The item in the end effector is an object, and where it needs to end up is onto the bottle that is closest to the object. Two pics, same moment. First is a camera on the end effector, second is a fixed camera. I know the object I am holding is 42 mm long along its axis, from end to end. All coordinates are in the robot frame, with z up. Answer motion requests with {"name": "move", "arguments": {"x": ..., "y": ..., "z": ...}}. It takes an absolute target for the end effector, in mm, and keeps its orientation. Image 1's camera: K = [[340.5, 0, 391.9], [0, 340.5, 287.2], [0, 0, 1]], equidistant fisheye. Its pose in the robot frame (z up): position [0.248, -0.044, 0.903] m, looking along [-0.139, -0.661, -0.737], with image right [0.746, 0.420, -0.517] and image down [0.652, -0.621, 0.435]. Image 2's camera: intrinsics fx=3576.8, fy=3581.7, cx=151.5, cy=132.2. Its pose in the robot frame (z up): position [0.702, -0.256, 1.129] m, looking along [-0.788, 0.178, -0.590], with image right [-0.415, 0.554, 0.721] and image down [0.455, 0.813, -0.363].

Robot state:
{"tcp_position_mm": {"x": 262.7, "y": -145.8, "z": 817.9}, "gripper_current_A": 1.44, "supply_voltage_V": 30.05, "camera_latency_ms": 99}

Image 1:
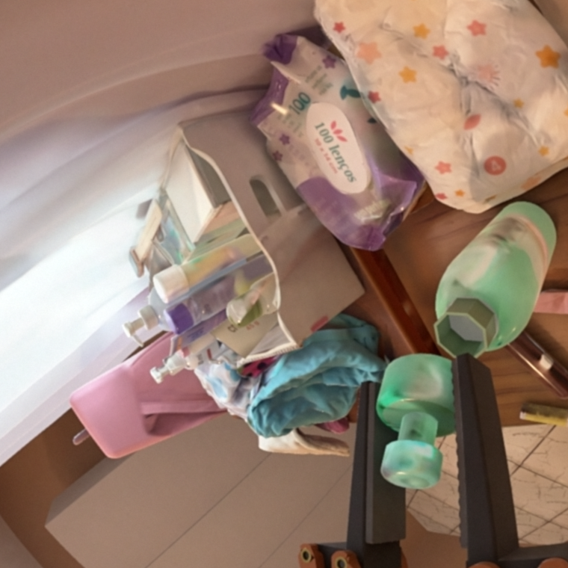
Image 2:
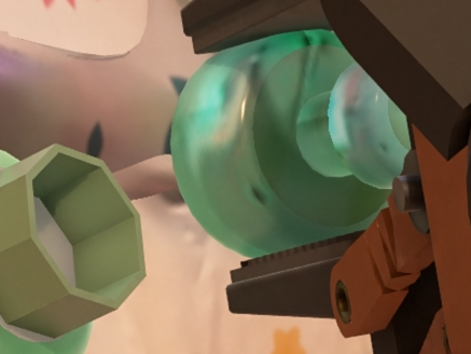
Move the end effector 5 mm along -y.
{"name": "move", "arguments": {"x": 262.7, "y": -150.8, "z": 817.9}}
